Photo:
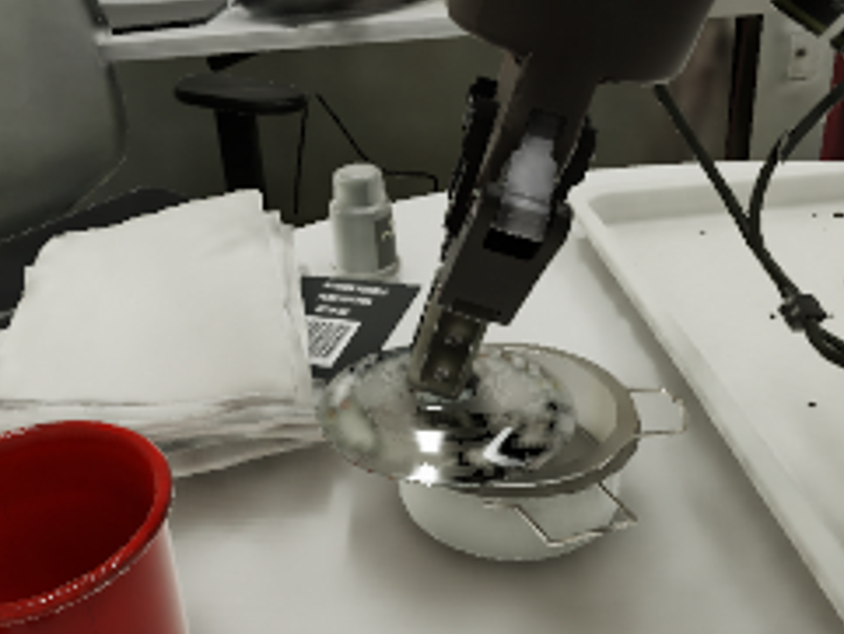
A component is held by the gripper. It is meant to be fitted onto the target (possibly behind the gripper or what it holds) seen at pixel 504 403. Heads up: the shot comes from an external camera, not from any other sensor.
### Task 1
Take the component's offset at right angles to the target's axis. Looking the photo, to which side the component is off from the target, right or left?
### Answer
Left
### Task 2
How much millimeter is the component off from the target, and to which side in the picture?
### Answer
23 mm to the left
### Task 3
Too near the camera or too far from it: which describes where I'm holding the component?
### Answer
Too near the camera.
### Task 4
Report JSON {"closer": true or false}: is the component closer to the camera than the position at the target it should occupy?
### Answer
{"closer": true}
